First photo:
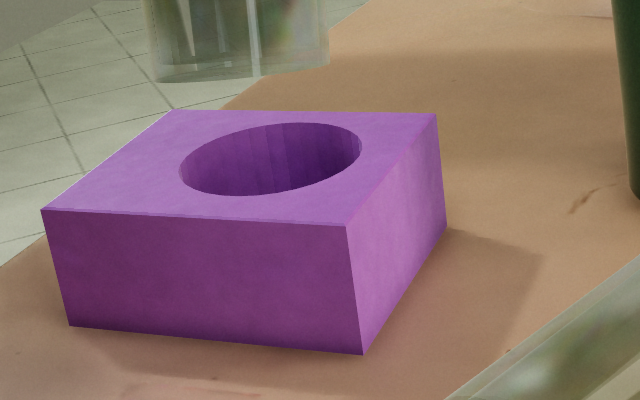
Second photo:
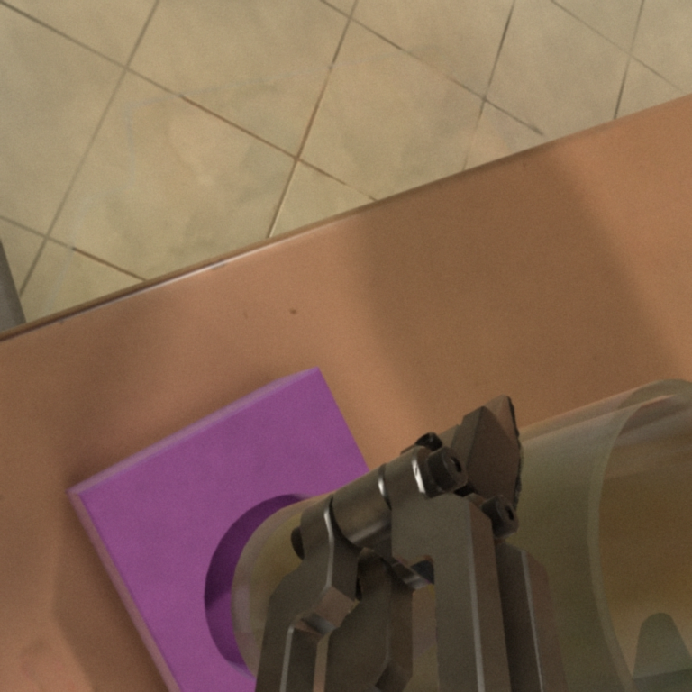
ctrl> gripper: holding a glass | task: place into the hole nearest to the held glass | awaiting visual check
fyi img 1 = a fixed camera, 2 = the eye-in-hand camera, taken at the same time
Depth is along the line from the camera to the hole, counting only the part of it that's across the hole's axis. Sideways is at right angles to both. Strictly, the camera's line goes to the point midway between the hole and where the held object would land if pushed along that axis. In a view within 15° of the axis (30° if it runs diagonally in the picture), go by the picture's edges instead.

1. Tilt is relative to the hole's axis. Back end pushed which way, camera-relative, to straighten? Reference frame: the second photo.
Toward the camera.
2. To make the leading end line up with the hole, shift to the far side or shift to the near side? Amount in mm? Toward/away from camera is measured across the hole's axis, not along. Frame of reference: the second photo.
5.3 mm to the far side
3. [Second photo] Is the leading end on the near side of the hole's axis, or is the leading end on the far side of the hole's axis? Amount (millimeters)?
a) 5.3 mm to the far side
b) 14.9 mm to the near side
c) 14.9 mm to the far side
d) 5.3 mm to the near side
d
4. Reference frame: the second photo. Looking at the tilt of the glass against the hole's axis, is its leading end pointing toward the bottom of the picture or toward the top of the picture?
down
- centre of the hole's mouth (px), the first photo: [270, 156]
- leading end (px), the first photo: [241, 71]
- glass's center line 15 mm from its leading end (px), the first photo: [236, 28]
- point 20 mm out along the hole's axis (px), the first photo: [261, 104]
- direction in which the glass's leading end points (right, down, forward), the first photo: [0.10, 0.98, 0.18]
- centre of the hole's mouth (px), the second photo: [296, 589]
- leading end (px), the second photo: [319, 600]
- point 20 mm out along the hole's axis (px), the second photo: [318, 597]
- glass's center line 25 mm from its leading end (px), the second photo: [366, 597]
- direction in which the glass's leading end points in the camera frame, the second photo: [-0.56, 0.29, 0.78]
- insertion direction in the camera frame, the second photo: [-0.42, 0.15, 0.90]
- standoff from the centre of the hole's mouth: 33.9 mm
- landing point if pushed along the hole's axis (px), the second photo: [282, 586]
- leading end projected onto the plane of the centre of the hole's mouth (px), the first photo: [256, 160]
